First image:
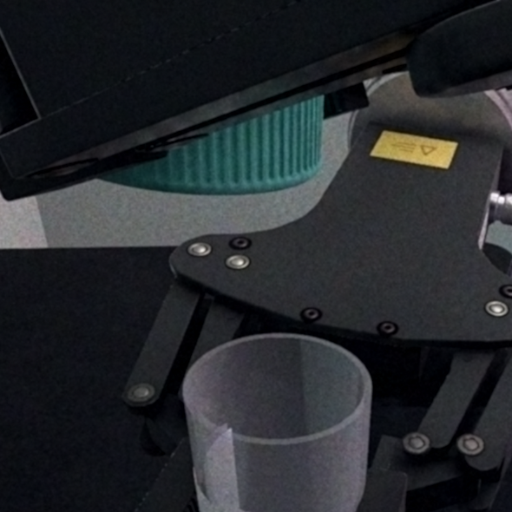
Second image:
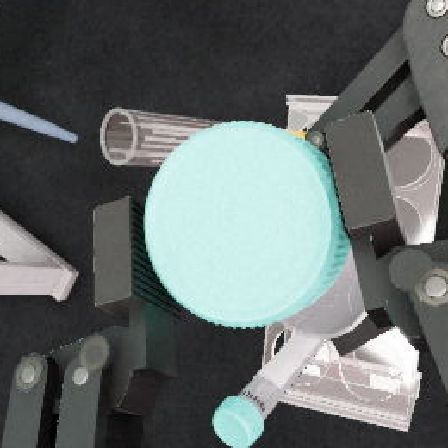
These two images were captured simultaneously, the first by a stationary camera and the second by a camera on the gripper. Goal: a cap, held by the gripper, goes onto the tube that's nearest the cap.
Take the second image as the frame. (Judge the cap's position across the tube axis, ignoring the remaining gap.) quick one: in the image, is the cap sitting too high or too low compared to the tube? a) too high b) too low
a

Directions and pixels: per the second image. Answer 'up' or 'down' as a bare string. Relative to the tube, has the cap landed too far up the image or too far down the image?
up

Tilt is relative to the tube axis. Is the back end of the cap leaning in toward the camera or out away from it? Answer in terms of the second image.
toward

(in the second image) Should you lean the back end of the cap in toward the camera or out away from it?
away
